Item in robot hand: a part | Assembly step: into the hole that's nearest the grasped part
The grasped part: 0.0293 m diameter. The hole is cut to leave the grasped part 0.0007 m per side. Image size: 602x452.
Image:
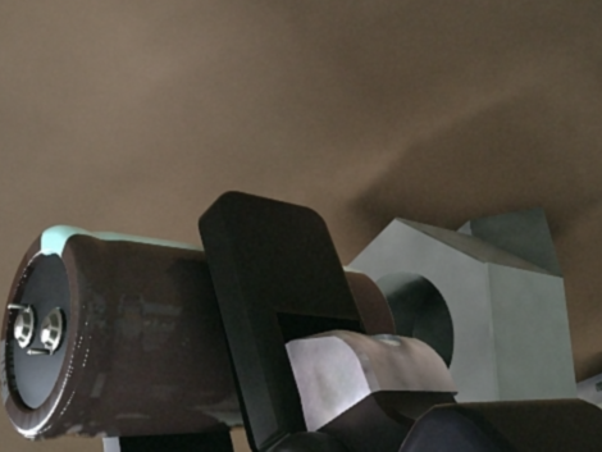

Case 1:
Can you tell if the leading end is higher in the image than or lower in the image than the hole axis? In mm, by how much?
2.3 mm lower
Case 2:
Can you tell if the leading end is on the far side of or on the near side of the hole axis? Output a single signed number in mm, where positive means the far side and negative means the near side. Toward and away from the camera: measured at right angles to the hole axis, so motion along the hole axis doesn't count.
-13.3
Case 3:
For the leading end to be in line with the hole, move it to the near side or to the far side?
far side
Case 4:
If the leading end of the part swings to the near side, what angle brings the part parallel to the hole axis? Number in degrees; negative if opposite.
1
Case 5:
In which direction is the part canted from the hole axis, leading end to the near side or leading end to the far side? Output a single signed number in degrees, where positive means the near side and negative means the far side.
-1
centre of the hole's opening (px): (400, 336)
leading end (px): (340, 343)
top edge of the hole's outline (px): (402, 270)
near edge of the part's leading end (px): (399, 348)
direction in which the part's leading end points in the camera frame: [0.76, 0.21, 0.61]
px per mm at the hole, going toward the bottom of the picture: 4.4
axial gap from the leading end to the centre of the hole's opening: 32.4 mm
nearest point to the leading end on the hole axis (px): (296, 327)
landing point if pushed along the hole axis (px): (446, 351)
